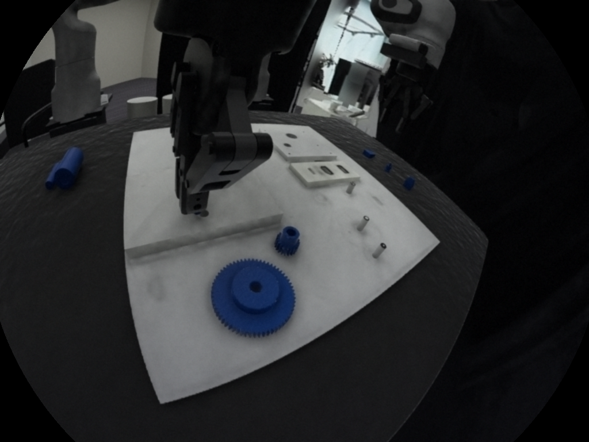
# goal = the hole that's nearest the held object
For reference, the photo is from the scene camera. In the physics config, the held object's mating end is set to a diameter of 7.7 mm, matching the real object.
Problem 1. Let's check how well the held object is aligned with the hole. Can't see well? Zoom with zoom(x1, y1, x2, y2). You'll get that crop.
zoom(150, 160, 250, 260)
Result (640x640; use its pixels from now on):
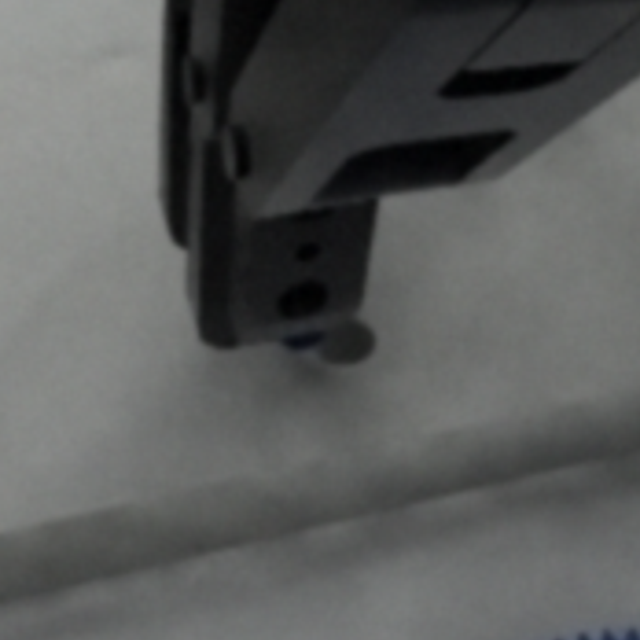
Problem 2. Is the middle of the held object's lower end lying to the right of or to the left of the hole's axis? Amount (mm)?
5.8 mm left
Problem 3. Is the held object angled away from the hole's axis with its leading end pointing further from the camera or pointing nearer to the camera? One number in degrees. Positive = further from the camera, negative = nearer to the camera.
9
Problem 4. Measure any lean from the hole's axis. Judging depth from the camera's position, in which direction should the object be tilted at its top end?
Away from the camera's position
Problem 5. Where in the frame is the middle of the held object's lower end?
(303, 330)
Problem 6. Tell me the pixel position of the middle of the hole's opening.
(344, 340)
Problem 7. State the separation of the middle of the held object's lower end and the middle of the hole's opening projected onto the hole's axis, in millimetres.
1.3
